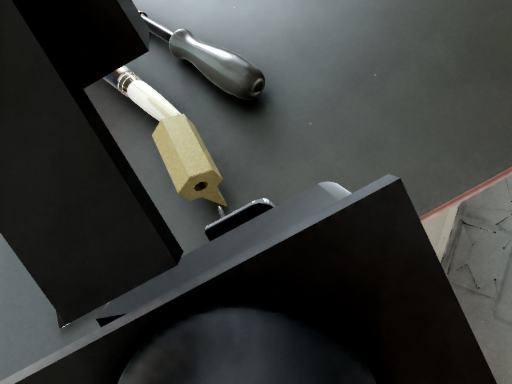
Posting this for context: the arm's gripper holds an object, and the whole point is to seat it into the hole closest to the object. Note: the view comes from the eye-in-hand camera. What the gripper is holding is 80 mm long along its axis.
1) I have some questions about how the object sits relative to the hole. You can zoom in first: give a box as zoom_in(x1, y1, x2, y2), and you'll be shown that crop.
zoom_in(150, 140, 250, 240)
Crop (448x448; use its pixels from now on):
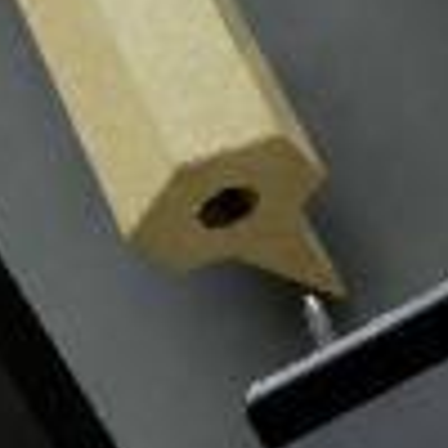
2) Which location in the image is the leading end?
[308, 295]
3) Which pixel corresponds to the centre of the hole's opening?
[228, 207]
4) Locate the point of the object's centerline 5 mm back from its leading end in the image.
[323, 329]
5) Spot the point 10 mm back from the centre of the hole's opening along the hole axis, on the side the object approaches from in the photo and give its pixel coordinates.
[259, 270]
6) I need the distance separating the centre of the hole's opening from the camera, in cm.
21.1 cm
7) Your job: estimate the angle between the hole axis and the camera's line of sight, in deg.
58.3
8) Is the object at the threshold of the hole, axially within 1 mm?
No
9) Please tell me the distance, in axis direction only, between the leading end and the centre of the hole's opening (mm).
20
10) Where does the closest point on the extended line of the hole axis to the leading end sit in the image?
[292, 337]
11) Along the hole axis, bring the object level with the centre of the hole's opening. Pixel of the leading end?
[241, 162]
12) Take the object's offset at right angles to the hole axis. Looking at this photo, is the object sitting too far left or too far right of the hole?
It's sitting too far right.
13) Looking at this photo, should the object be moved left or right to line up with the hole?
It should be moved left.
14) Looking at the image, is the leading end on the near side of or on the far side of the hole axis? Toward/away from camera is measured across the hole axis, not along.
Near side
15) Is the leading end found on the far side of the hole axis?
No
